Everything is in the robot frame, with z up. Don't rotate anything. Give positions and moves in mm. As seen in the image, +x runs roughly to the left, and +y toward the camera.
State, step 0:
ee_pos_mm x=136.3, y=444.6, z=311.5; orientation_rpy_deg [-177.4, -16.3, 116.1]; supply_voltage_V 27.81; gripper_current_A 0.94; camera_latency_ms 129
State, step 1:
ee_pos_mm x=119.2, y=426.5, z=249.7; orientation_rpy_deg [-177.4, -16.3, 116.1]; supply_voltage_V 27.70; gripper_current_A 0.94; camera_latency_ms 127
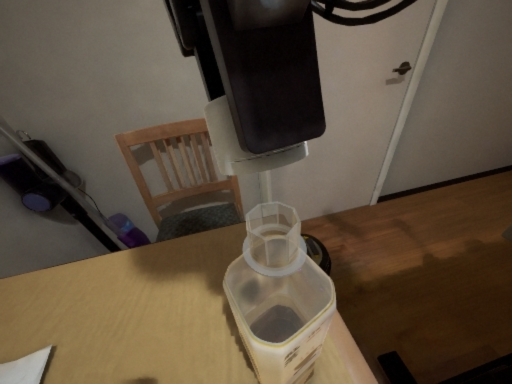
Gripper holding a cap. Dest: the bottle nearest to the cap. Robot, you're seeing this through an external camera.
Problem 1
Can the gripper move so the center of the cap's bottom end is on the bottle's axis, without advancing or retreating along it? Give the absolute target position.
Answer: x=117.5, y=424.1, z=249.7

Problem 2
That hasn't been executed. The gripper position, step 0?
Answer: x=136.3, y=444.6, z=311.5

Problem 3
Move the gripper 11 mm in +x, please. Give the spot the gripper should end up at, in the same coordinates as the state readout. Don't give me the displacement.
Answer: x=130.2, y=426.5, z=249.7
